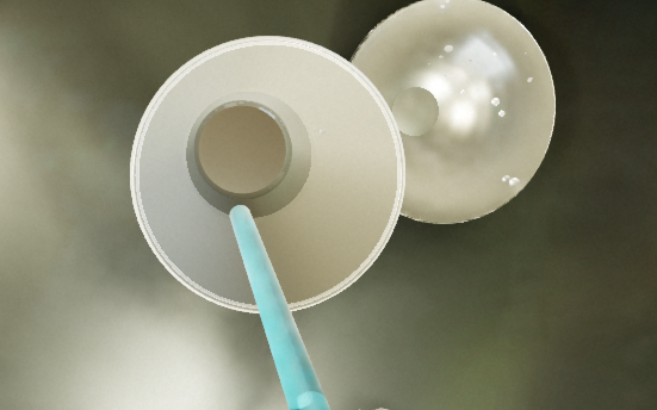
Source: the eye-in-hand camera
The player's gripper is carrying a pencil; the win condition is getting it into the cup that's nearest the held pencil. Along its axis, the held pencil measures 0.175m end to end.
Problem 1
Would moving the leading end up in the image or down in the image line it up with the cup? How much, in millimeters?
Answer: 11.5 mm up

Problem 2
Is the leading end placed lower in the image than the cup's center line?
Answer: yes

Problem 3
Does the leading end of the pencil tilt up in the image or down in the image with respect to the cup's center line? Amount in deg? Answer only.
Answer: 10° up

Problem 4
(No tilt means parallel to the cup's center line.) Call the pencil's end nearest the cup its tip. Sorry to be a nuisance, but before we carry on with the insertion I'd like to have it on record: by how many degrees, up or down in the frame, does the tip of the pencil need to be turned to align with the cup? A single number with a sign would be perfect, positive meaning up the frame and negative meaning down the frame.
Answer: -10°

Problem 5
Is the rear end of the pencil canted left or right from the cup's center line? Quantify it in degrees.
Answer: 3° right

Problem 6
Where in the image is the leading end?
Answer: (239, 213)

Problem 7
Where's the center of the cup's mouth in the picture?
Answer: (272, 179)

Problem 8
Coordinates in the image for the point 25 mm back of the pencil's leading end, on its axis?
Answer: (248, 239)

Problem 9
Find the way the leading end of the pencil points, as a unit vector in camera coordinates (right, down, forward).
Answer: [-0.21, -0.32, 0.92]

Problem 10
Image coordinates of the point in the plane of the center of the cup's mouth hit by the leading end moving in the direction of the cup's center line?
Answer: (239, 212)
